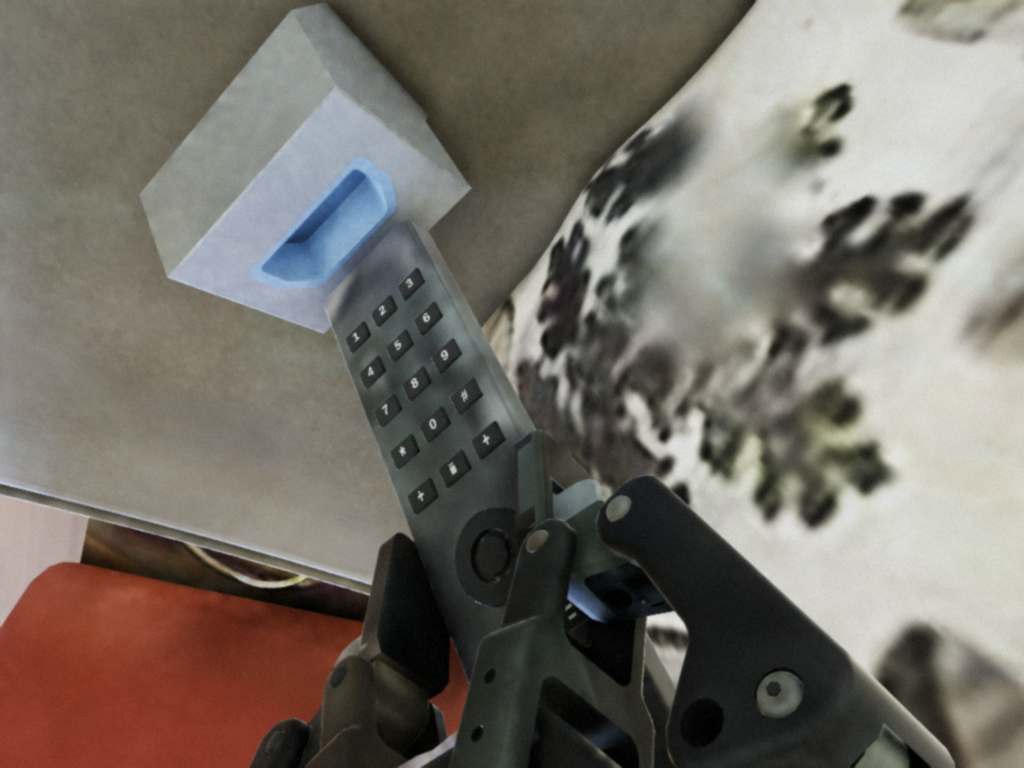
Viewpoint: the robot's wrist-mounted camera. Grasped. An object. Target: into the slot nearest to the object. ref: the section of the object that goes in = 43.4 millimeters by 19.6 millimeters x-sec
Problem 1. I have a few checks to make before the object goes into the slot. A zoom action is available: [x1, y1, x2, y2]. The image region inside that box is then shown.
[40, 20, 670, 650]
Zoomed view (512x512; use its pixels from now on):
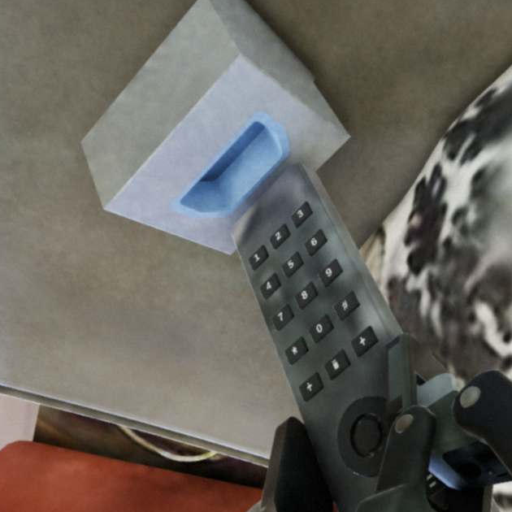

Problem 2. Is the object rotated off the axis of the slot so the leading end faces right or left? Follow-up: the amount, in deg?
Right, 2°

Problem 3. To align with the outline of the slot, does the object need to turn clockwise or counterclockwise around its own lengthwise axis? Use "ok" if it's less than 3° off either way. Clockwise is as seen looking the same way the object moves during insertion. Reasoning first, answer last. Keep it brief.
Across its leading end, its midline runs from x=246, y=237 to x=312, y=170
Matched to the slot, that would run from x=245, y=237 to x=313, y=170
So it's rolled about 1° counterclockwise
=> ok

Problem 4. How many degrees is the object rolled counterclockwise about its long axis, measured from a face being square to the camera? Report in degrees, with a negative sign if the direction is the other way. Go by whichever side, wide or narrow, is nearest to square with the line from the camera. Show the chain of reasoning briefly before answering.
Across its leading end, its midline runs from x=246, y=237 to x=312, y=170
Square to the camera, that would run from x=232, y=226 to x=324, y=184
So it's rolled about 28° counterclockwise
=> 28

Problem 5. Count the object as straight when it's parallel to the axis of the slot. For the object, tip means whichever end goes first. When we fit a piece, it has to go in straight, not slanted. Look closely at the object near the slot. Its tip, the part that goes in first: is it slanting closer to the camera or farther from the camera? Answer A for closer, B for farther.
B

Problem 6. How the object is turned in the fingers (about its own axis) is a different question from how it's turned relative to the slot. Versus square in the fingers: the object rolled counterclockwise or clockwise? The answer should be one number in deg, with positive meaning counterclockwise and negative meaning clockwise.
1

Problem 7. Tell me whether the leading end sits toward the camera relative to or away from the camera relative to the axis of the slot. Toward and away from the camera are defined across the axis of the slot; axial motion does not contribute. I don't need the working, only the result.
Away
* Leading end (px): x=278, y=204
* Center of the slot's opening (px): x=236, y=173
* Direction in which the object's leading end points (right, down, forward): [-0.41, -0.73, 0.54]
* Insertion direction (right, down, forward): [-0.46, -0.76, 0.47]
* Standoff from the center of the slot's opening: 6.0 mm
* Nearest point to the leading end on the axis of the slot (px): x=241, y=183
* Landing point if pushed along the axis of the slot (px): x=273, y=195
